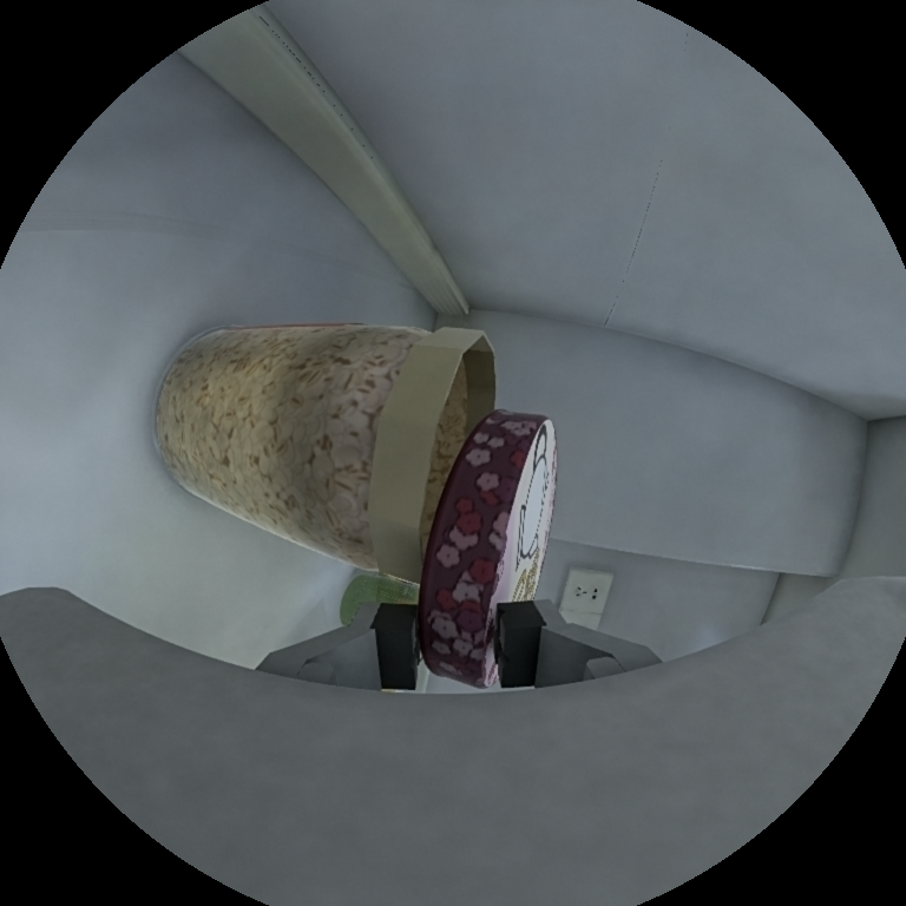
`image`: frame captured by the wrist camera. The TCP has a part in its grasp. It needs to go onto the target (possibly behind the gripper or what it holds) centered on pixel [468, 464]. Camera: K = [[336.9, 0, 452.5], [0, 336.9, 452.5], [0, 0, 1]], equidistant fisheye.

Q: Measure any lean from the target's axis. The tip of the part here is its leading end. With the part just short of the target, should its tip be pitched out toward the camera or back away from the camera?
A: Out toward the camera
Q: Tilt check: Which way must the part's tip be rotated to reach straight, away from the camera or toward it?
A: The tip must be rotated 10° toward the camera.
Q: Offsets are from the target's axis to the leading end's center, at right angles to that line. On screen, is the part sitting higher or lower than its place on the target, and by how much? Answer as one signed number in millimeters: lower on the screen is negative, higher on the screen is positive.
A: -28 mm
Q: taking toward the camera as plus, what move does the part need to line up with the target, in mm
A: +9 mm
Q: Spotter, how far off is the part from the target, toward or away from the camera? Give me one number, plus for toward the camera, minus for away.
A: -9 mm
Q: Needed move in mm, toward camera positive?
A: 9 mm
